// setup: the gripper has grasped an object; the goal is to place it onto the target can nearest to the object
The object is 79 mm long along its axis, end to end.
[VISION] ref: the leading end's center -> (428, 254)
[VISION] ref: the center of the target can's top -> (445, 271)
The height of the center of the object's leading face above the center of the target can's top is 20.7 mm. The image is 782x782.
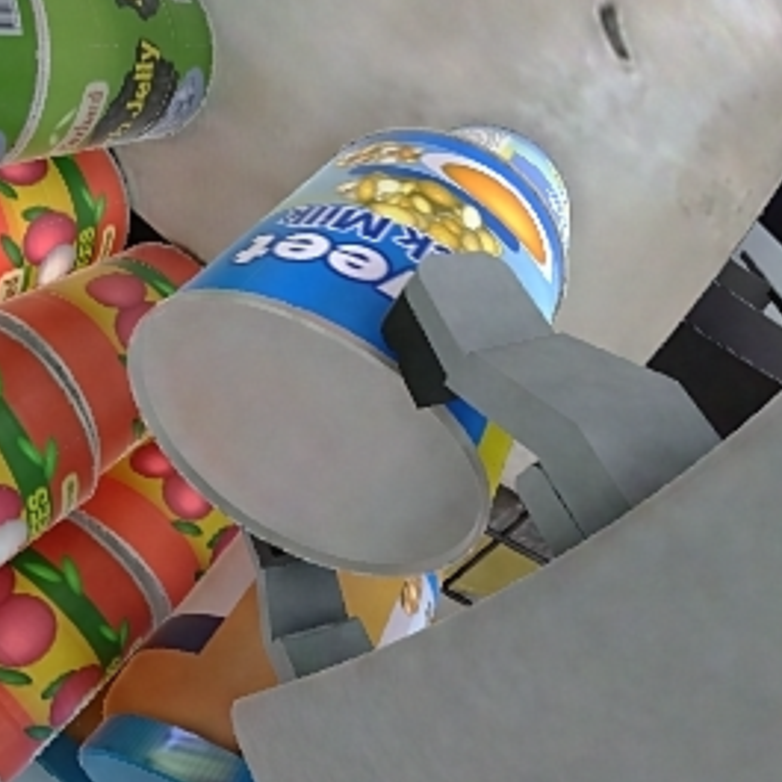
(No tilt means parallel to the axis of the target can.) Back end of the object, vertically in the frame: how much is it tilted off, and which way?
14°, down
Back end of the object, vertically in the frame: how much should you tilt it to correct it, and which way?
14°, up
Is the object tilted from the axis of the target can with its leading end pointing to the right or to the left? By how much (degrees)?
Right, 6°
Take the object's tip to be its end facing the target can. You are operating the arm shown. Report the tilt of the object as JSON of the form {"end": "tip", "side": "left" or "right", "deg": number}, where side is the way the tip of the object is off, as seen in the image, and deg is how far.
{"end": "tip", "side": "right", "deg": 6}
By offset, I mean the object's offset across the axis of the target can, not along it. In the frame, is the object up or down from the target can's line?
It's up from the line in the frame.
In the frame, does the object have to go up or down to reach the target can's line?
It has to go down in the frame.
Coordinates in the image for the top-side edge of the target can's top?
(446, 149)
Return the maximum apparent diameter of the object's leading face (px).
272 px
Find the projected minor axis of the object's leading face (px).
219 px
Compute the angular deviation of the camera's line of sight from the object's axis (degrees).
37°
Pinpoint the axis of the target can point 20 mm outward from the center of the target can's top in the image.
(430, 293)
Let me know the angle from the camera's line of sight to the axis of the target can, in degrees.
22°
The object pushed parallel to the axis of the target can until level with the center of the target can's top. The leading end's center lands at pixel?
(444, 234)
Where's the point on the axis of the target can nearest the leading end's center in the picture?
(429, 294)
